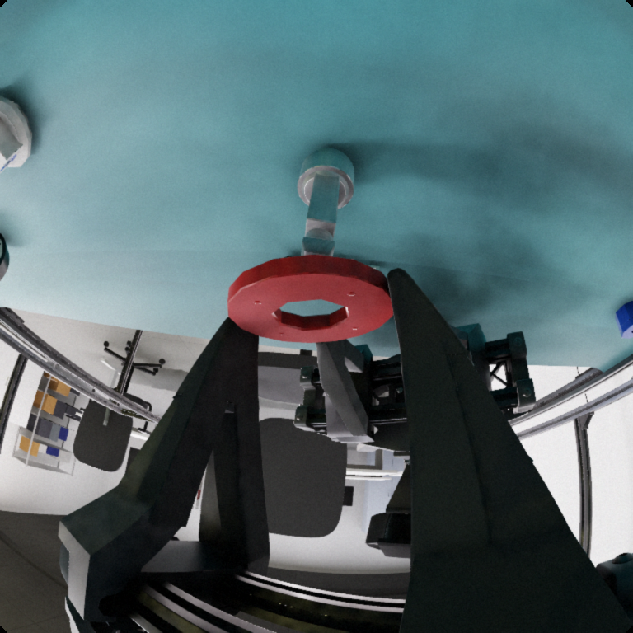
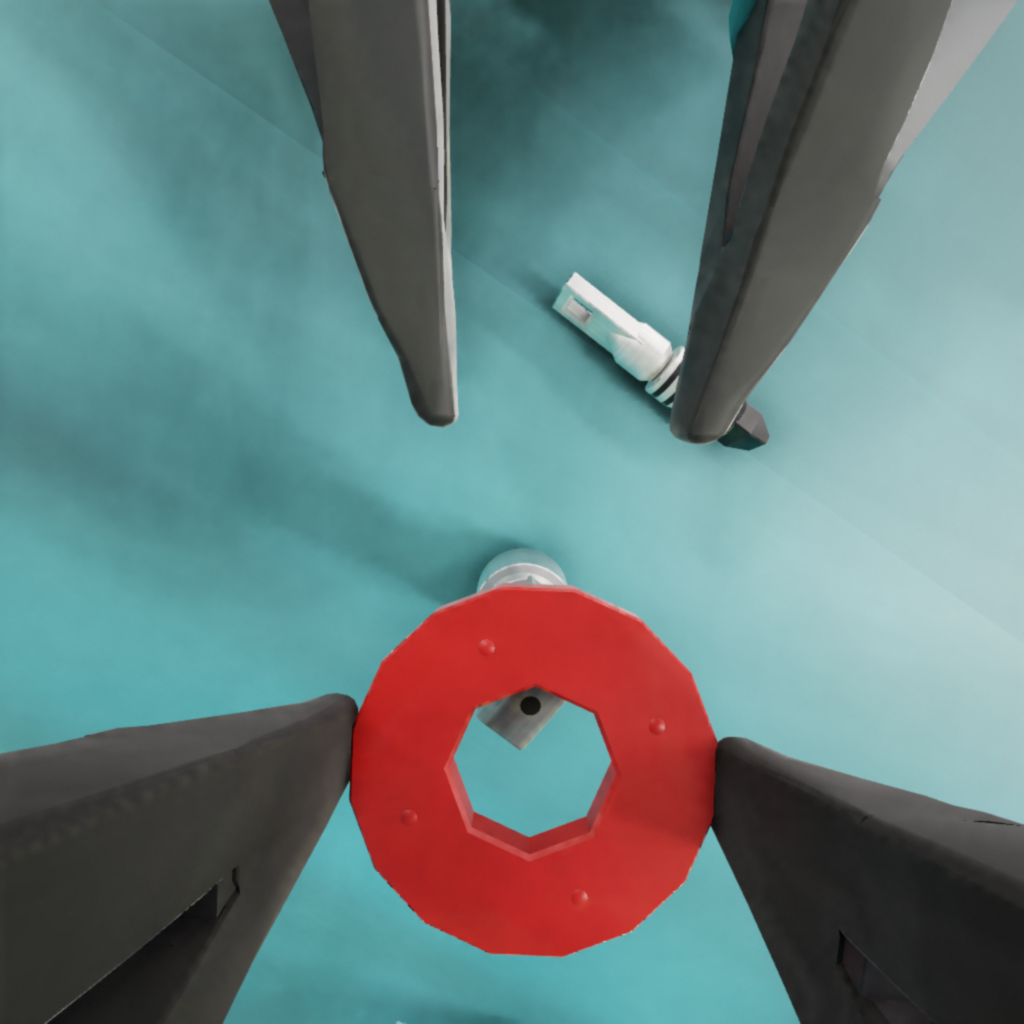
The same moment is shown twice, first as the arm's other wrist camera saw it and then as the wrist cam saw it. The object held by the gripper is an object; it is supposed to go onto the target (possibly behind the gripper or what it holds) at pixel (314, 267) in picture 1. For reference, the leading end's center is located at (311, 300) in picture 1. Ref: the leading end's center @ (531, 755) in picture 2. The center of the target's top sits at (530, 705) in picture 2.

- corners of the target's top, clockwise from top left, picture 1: (303, 250), (331, 254), (324, 283), (299, 279)
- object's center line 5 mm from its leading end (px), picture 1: (311, 317)
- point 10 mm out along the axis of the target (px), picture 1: (311, 295)
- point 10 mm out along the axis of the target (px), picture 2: (533, 745)
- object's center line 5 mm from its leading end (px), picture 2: (532, 773)
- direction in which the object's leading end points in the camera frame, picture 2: [0.01, 0.01, 1.00]
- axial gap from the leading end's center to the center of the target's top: 11.7 mm
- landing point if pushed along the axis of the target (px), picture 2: (528, 707)
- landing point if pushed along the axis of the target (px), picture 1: (315, 266)
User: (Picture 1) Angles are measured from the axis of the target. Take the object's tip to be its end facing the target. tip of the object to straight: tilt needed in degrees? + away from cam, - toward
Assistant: +8°
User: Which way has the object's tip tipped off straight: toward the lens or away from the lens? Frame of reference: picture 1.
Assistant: Toward the lens, by 8°.
